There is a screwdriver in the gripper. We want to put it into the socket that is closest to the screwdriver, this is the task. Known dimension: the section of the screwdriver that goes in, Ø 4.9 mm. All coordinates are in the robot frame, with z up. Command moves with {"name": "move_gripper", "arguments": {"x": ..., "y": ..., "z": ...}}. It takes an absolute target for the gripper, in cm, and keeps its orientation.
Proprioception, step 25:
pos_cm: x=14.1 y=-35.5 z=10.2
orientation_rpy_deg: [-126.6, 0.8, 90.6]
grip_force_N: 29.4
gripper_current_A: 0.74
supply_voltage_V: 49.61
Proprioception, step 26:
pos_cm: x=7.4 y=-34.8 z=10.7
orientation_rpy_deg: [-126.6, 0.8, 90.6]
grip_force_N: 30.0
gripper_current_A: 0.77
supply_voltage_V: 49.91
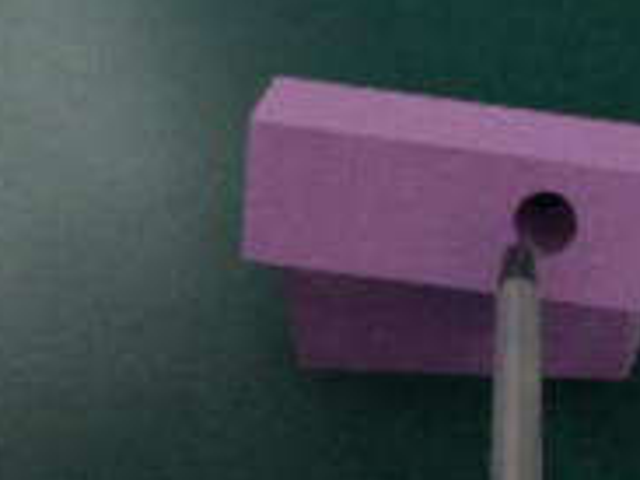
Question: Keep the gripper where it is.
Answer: {"name": "move_gripper", "arguments": {"x": 7.4, "y": -34.8, "z": 10.7}}

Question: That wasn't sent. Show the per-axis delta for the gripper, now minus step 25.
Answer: x=-6.7 y=0.7 z=0.5

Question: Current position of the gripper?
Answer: x=7.4 y=-34.8 z=10.7
